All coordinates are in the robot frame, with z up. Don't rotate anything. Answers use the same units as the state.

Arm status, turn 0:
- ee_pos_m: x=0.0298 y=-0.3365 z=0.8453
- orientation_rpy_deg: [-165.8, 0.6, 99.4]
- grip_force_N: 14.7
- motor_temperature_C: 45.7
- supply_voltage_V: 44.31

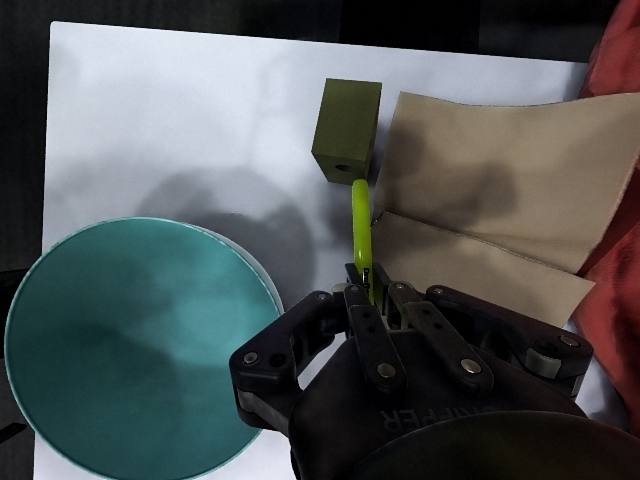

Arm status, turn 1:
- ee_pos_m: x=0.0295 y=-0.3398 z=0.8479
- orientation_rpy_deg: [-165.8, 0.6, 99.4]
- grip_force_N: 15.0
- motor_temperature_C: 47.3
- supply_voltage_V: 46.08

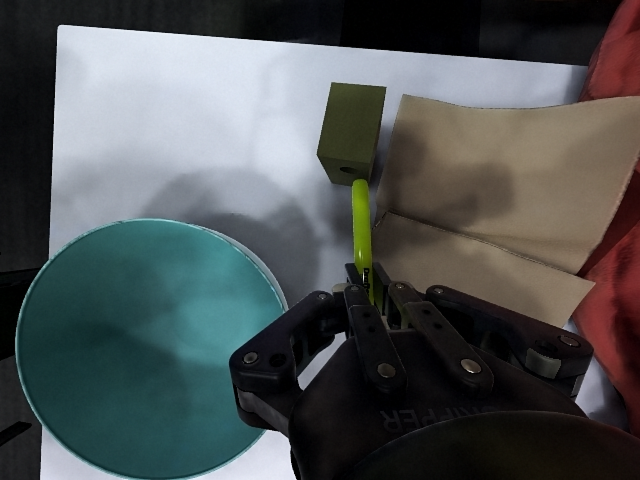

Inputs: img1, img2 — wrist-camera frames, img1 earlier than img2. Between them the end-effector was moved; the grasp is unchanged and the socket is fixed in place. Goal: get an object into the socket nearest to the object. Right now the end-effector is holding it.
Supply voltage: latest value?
46.08 V
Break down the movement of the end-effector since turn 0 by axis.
x=-0.0003 y=-0.0033 z=0.0026
